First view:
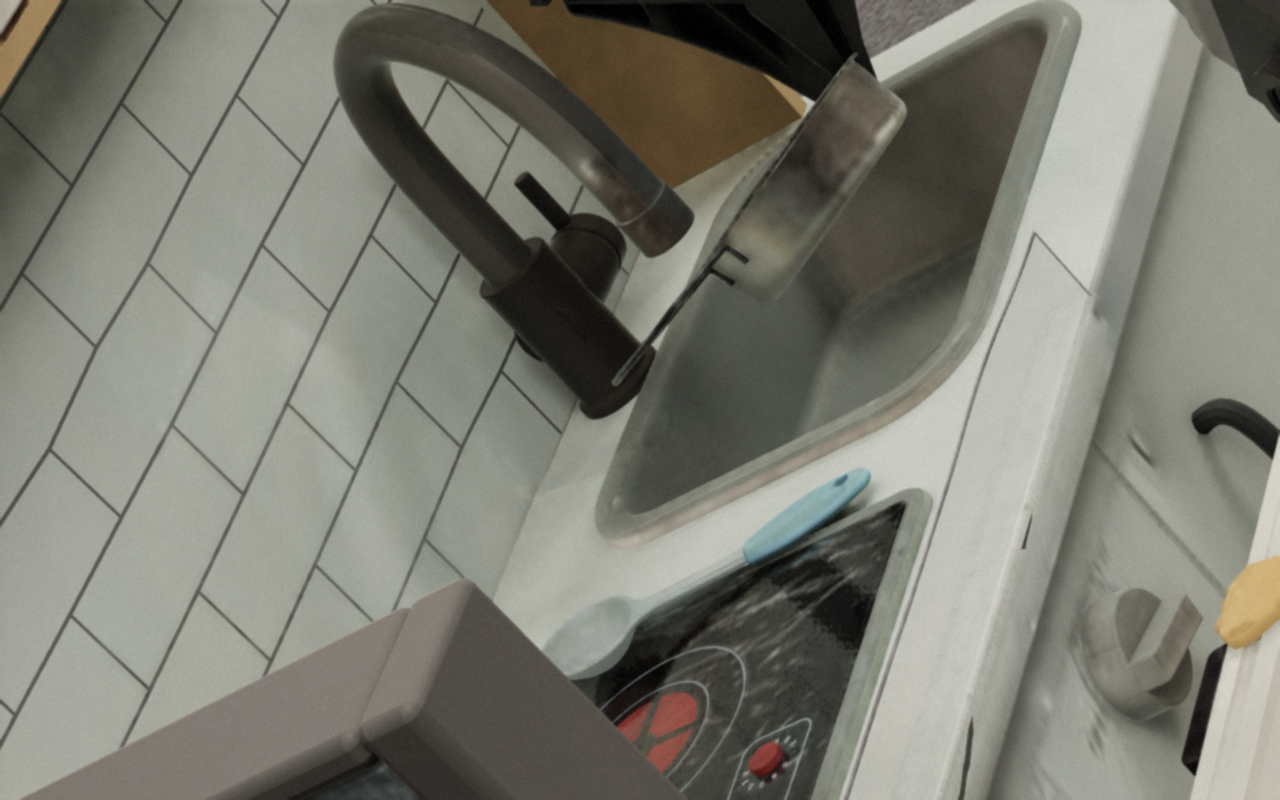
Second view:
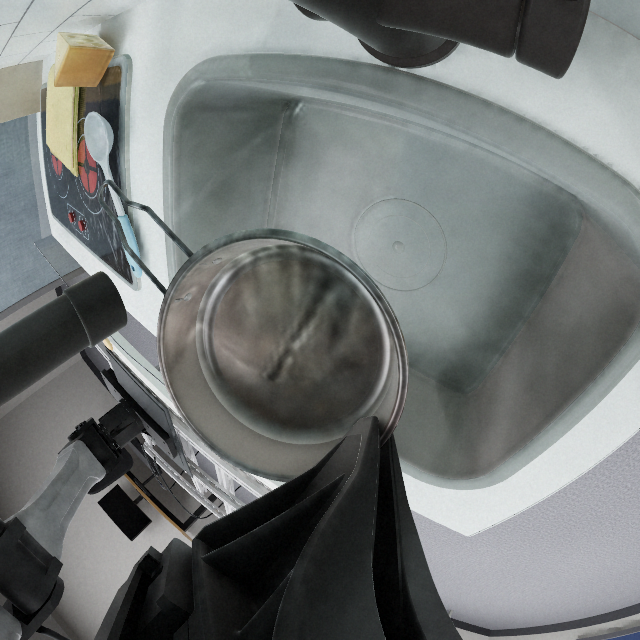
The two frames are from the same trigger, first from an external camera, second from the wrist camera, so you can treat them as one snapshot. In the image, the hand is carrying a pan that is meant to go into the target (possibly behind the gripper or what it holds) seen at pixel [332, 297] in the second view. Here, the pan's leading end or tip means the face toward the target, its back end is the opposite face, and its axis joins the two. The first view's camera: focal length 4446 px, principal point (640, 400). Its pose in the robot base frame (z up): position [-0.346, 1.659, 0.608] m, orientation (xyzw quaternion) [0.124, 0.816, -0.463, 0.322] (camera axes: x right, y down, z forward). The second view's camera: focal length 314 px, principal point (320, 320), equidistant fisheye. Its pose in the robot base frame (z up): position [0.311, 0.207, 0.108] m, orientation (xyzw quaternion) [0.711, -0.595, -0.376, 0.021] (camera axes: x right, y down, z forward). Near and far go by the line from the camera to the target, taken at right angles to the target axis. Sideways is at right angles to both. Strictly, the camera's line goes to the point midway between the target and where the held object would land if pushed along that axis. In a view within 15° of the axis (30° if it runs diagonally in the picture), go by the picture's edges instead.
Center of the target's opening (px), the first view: (833, 258)
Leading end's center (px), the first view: (841, 209)
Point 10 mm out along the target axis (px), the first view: (816, 239)
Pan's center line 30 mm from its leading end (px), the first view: (774, 161)
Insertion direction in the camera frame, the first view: [0.64, 0.68, 0.36]
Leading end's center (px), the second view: (289, 349)
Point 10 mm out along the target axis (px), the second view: (320, 307)
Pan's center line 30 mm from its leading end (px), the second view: (261, 375)
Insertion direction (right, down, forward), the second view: [0.51, -0.48, 0.72]
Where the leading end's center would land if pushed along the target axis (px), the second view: (312, 327)
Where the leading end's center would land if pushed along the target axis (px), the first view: (873, 245)
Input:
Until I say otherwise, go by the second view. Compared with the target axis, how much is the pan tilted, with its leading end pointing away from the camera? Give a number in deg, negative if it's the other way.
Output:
25.3
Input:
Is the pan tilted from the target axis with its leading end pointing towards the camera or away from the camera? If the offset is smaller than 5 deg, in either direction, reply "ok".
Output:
Away
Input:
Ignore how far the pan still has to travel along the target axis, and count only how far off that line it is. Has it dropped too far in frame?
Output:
Yes
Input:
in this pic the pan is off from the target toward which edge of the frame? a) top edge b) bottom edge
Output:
b
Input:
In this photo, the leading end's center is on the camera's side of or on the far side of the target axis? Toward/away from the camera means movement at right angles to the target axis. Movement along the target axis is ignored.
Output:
Far side
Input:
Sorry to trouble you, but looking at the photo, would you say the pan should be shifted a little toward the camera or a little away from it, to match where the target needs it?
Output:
toward
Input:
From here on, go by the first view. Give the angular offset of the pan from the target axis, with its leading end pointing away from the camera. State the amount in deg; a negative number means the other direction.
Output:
-22.1
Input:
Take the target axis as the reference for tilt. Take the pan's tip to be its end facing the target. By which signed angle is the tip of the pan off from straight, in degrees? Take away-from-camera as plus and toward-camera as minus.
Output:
-22.1°
